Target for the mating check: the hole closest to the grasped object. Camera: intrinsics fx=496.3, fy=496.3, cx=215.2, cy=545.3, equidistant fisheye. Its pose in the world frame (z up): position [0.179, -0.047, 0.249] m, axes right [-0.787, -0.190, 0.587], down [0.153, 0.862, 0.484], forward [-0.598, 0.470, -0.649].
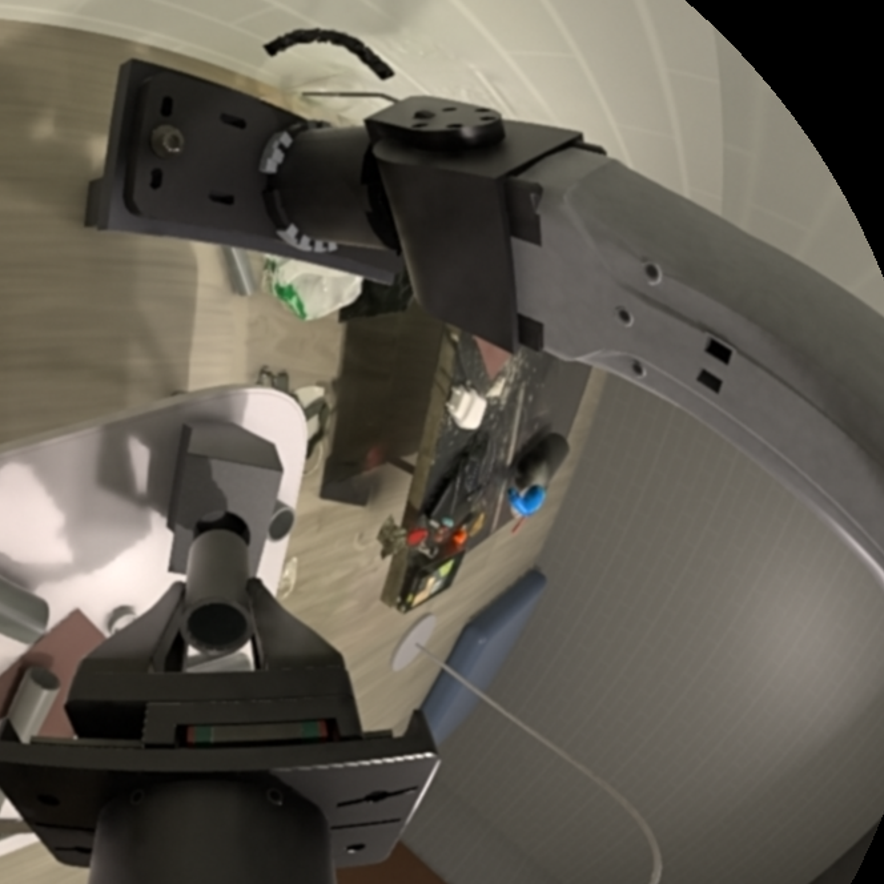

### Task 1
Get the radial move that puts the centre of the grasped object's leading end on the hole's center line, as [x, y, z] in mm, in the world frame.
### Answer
[-1.1, 2.2, 0.8]
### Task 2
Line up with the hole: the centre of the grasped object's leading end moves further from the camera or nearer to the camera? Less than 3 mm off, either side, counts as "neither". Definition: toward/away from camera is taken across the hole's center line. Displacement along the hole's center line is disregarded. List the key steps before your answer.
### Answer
Leading end at x=219, y=556, hole at x=221, y=537
Gap along the axis ≈ 22.1 mm
Pushed straight in, it lands at x=219, y=532
Its miss has a component of 4.5 px nearer to the camera
Scale that way ≈ 1.88 px/mm
Offset = 4.5 / 1.88 = 2.4 mm
Final answer: neither
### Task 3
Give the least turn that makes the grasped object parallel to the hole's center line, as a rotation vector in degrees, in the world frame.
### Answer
[0, -1, 0]
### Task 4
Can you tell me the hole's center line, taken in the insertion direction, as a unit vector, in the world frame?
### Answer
[-0.61, 0.00, -0.79]
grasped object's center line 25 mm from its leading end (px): x=218, y=587
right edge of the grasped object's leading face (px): x=249, y=556
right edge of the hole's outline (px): x=250, y=537
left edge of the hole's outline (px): x=192, y=537
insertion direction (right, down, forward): [0.01, -0.48, 0.88]
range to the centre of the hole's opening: 23.5 cm
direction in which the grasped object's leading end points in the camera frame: [0.02, -0.48, 0.88]
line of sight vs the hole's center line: 28°
